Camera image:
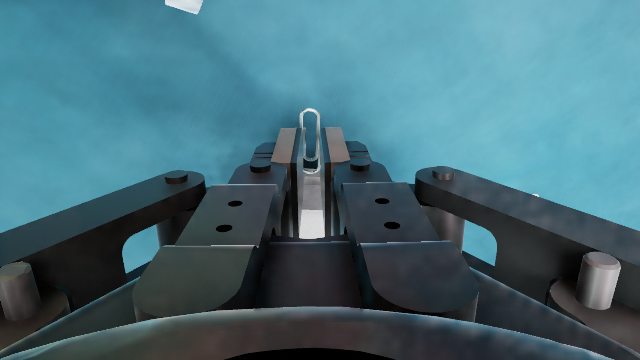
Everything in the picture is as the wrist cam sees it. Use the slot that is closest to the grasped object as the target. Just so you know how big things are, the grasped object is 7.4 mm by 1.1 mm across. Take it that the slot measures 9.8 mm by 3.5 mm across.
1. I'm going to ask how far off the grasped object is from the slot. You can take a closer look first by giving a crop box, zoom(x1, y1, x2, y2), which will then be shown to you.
zoom(240, 90, 360, 210)
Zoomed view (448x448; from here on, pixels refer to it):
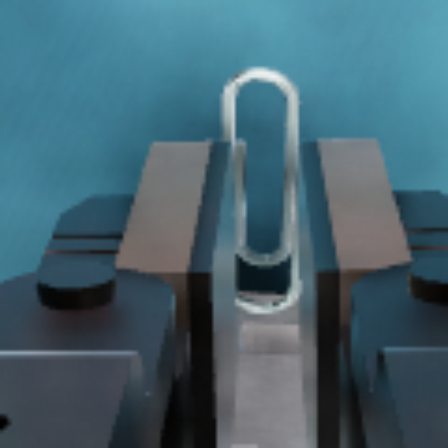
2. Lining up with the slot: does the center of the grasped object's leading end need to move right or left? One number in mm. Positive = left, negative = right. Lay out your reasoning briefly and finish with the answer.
Leading end at [260, 311], slot at [291, 339]
Gap along the axis ≈ 3.0 mm
Pushed straight in, it lands at [253, 330]
Its miss has a component of 38.5 px left
Scale that way ≈ 10.46 px/mm
Offset = 38.5 / 10.46 = 3.7 mm
So: -3.7
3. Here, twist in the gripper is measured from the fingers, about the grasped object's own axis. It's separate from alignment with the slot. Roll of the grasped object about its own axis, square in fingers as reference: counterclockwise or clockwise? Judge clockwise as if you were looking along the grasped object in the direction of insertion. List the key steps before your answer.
Across its leading end, its midline runs from [228, 308] to [291, 314]
Square in the fingers, that would run from [228, 310] to [291, 311]
So it's rolled about 6° clockwise
So: Clockwise
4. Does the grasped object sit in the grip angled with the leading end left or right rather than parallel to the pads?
Left
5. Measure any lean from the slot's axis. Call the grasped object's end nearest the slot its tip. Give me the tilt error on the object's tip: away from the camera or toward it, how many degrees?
Toward the camera, 4°
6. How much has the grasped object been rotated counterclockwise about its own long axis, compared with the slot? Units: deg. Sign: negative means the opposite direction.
-14
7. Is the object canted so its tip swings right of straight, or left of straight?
Right
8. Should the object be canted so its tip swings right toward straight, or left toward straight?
Left
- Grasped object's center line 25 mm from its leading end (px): [266, 98]
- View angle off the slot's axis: 39°
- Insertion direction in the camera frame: [-0.24, 0.59, 0.77]
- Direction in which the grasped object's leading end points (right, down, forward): [-0.04, 0.71, 0.71]
